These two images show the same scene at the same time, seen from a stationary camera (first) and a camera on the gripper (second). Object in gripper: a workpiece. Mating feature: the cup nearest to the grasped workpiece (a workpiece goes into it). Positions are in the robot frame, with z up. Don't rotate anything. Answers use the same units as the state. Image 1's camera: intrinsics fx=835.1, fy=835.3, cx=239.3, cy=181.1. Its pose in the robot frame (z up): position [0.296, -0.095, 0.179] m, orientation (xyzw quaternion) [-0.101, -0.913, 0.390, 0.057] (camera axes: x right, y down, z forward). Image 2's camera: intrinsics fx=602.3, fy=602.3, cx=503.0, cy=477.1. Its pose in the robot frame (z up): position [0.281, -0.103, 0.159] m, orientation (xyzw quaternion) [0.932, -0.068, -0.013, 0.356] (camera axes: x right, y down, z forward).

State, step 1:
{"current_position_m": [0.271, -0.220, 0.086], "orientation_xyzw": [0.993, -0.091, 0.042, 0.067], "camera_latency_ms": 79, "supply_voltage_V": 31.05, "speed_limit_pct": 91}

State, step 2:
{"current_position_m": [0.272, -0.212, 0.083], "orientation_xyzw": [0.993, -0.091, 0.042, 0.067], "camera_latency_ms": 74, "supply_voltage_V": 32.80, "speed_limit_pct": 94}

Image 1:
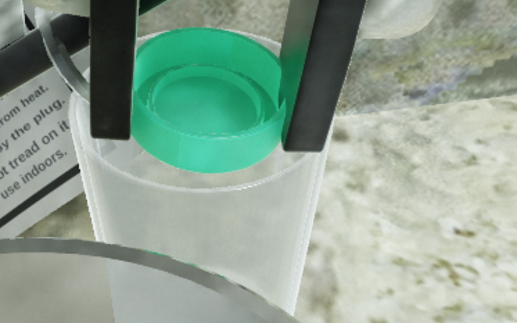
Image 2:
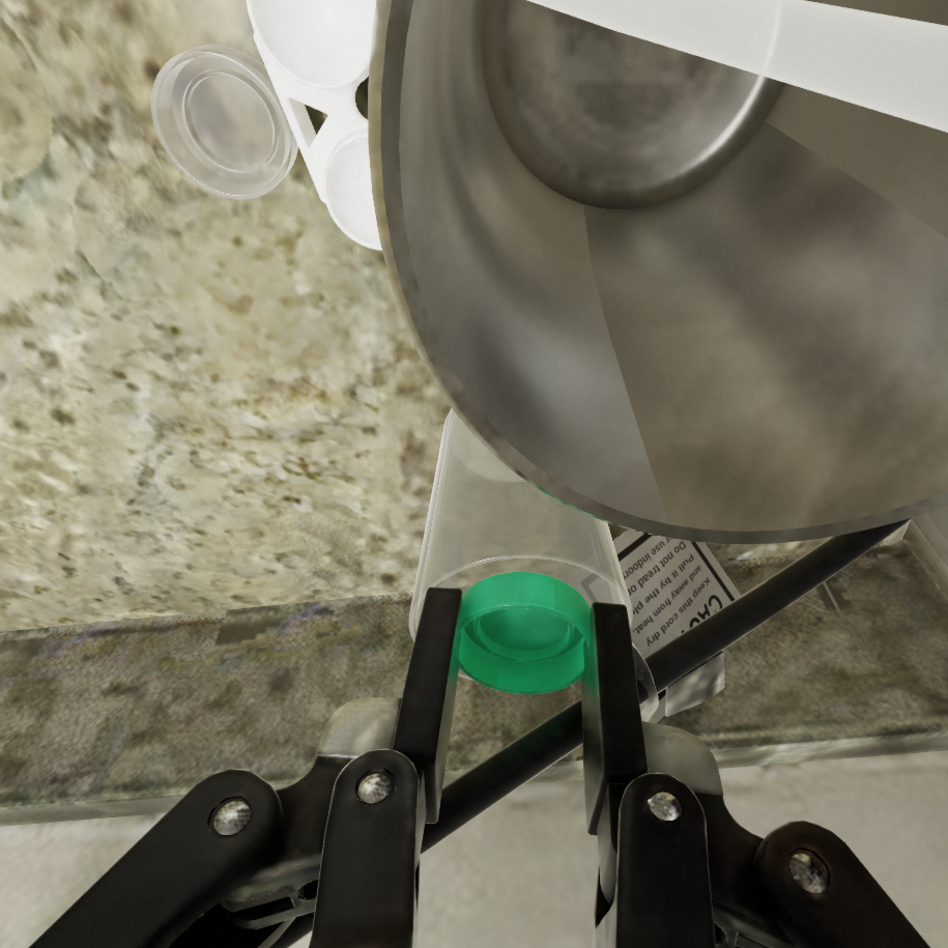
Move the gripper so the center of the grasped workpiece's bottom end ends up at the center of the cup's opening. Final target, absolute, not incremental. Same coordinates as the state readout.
[0.270, -0.223, 0.078]
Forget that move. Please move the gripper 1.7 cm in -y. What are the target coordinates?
[0.272, -0.229, 0.083]
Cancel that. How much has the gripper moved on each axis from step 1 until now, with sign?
[0.001, 0.008, -0.003]
